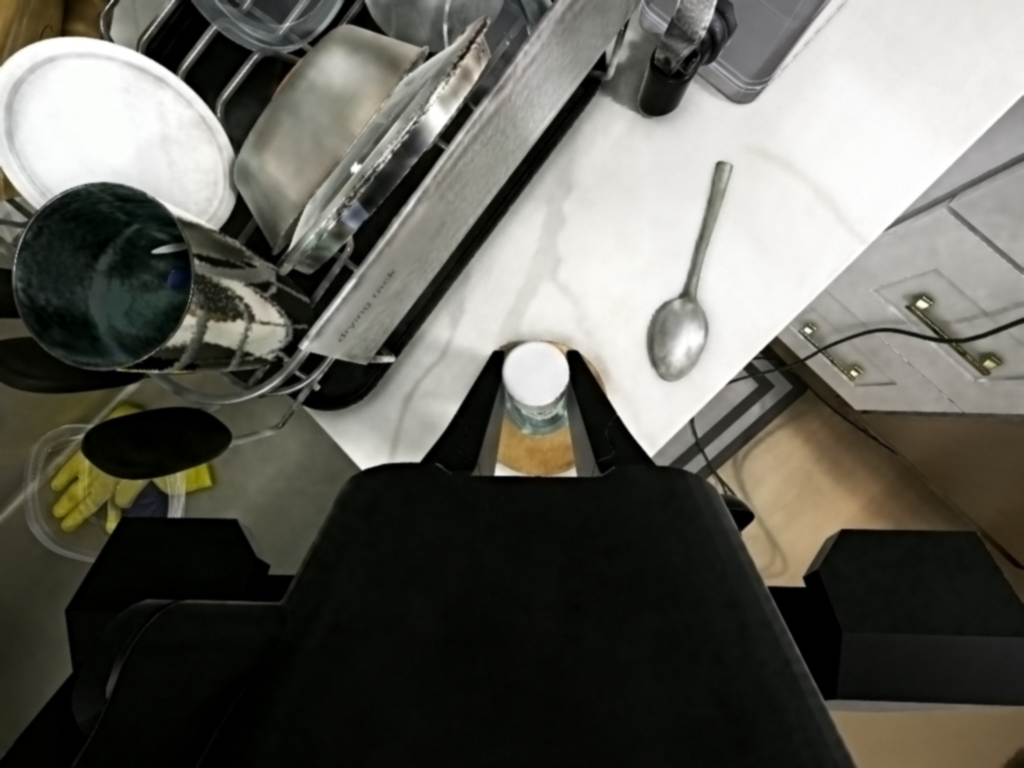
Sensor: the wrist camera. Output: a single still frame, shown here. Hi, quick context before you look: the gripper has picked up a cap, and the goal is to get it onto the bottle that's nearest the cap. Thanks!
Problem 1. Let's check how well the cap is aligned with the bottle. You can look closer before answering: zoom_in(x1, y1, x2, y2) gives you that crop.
zoom_in(490, 310, 630, 450)
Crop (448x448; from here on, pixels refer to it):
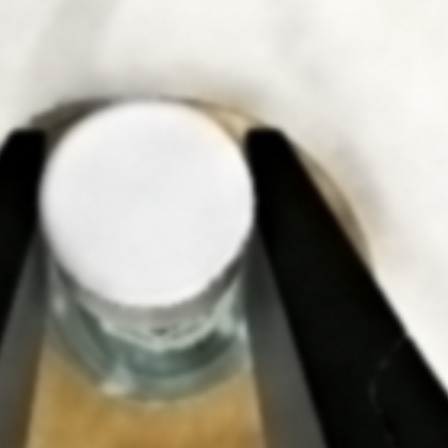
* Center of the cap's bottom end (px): (147, 234)
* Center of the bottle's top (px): (157, 276)
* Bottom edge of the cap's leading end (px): (147, 331)
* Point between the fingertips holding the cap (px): (130, 159)
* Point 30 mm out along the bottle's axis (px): (154, 272)
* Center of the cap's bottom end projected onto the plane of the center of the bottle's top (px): (148, 235)

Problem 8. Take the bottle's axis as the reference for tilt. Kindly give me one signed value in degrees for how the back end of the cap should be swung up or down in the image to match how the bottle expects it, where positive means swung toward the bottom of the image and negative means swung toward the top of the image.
+7°

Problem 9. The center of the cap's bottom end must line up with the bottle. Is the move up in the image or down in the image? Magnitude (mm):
4.9 mm down

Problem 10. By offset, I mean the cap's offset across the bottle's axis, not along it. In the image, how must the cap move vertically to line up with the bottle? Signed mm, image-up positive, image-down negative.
-4.9 mm

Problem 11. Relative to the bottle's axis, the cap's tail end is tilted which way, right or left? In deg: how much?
0°
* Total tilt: 7°
